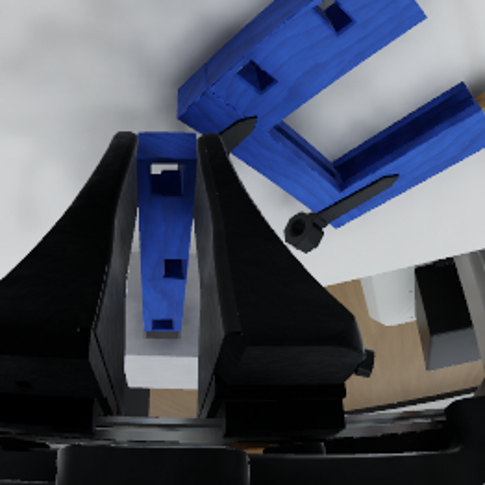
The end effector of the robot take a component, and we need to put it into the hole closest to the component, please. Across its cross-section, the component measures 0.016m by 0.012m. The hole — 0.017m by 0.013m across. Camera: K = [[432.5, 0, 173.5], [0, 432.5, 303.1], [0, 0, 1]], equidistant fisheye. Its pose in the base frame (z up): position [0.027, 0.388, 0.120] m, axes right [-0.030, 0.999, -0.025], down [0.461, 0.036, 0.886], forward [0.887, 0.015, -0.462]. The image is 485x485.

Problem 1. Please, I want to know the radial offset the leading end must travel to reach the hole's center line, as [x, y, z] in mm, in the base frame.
[0.0, -0.1, -0.6]
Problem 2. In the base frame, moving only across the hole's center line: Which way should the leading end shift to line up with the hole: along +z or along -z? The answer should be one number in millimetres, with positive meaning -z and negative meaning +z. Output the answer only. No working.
0.6
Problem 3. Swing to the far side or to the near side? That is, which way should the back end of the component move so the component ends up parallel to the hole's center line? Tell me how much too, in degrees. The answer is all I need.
Near side, 5°
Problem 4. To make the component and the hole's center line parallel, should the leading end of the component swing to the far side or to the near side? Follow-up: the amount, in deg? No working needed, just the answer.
Far side, 5°
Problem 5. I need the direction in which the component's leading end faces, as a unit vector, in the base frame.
[1.00, 0.00, 0.08]
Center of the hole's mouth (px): (162, 325)
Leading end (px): (162, 319)
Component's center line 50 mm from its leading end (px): (164, 244)
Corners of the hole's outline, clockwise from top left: (143, 311), (181, 313), (180, 339), (142, 338)
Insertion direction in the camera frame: [-0.03, 0.46, 0.89]
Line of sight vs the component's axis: 30°
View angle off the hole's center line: 25°
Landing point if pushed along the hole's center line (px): (162, 326)
